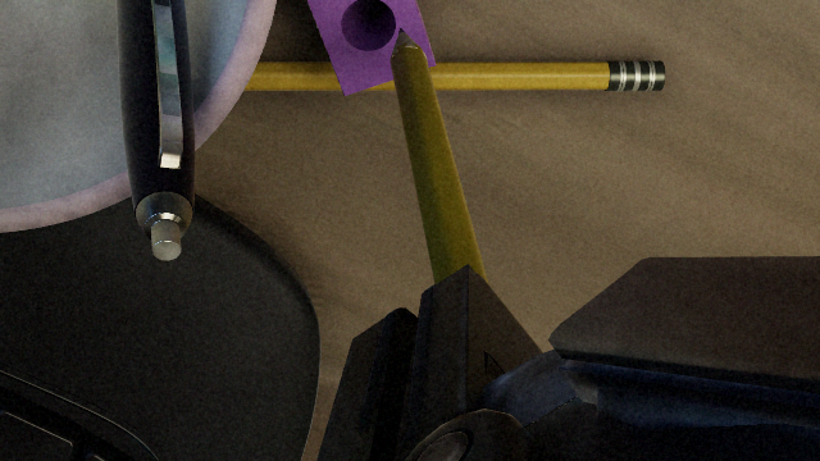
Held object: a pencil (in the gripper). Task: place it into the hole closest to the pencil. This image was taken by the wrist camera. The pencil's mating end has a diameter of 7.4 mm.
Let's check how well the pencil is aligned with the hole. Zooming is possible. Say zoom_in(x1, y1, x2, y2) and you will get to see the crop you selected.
zoom_in(300, 0, 500, 200)
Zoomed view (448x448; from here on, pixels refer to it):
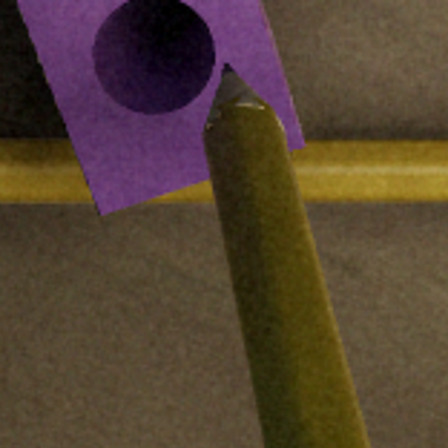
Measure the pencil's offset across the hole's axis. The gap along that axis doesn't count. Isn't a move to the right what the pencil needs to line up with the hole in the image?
No
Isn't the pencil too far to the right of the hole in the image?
Yes
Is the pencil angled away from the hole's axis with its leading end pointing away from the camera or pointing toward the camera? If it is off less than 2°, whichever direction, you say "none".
Toward
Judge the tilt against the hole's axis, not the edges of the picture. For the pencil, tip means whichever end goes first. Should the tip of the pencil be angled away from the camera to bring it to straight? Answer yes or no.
yes
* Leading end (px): [226, 65]
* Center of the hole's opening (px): [154, 55]
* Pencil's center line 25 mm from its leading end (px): [253, 180]
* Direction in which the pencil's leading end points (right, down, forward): [-0.10, -0.57, 0.82]
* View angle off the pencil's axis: 23°
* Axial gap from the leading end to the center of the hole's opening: 6 mm
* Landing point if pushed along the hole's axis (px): [222, 46]
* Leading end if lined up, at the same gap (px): [156, 75]
